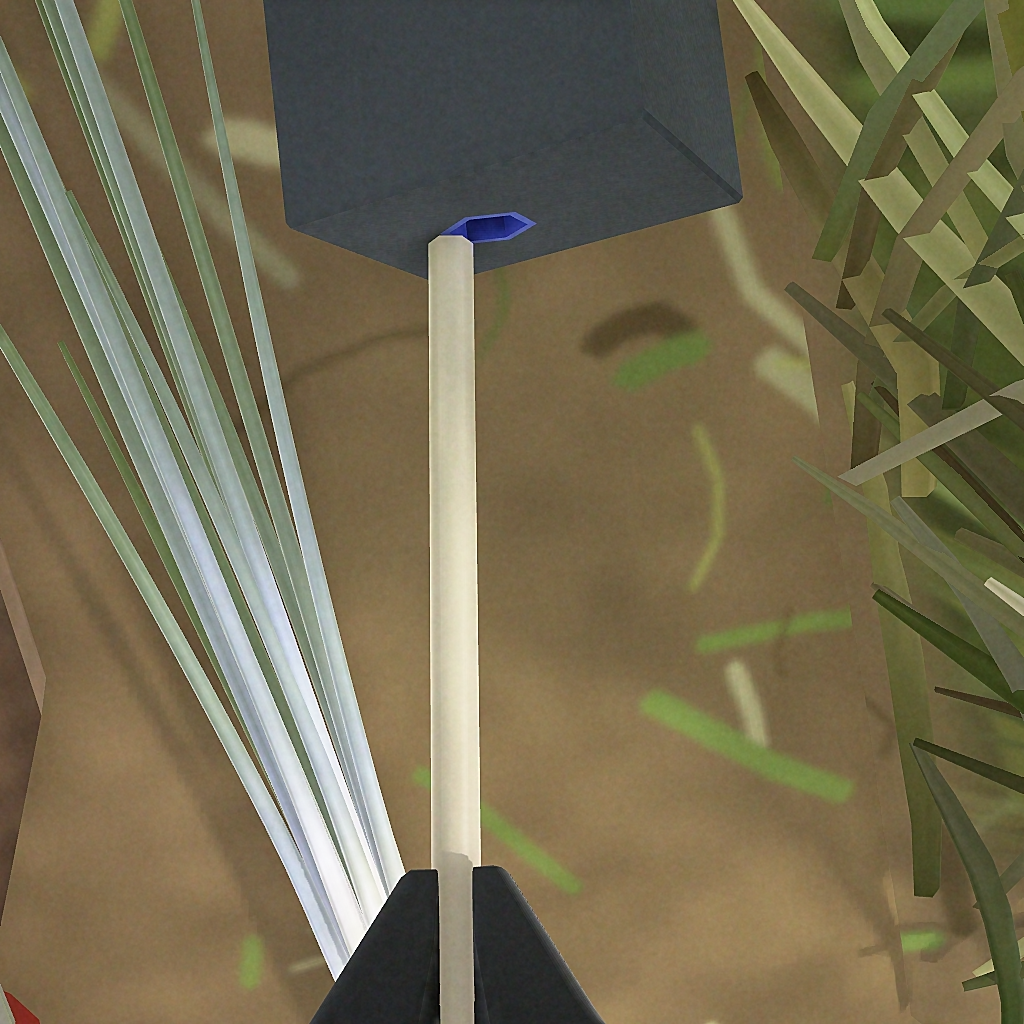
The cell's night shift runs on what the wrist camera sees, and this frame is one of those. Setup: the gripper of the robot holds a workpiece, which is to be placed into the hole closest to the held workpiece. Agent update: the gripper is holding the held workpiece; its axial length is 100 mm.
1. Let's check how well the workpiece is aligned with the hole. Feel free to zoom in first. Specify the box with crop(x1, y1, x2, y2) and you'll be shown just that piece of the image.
crop(320, 80, 690, 450)
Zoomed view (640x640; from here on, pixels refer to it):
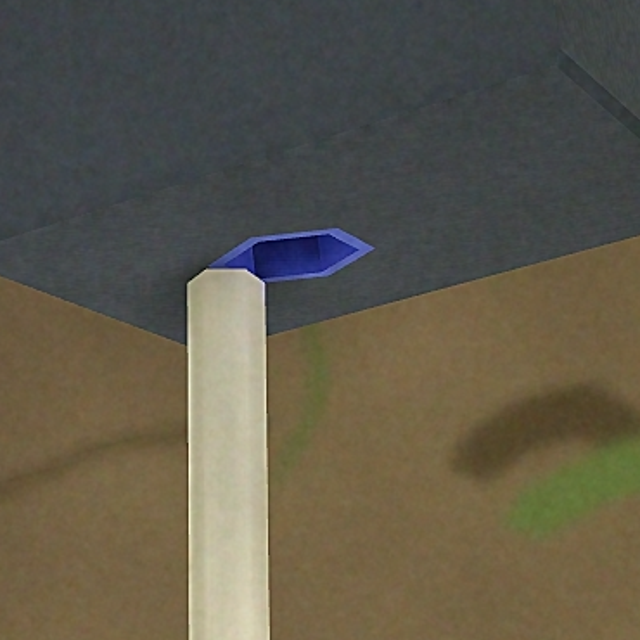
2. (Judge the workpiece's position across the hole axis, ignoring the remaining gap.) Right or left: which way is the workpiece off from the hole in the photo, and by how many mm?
Left, 4 mm
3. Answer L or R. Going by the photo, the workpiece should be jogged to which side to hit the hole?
R
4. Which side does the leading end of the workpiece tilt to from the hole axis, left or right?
Right
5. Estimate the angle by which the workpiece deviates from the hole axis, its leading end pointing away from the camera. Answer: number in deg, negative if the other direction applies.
6
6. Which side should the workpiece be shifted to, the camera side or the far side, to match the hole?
The camera side, 2 mm.
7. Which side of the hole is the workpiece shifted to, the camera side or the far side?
The far side, 2 mm.
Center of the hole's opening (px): [291, 257]
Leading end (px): [226, 283]
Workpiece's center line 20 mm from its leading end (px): [228, 595]
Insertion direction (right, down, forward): [-0.12, -0.99, 0.08]
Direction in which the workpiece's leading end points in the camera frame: [-0.02, -0.98, 0.19]
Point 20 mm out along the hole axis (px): [328, 578]
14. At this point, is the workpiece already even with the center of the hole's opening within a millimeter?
Yes
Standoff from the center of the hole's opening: 0.1 cm
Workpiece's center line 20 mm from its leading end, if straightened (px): [262, 599]
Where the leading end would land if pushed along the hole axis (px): [225, 273]
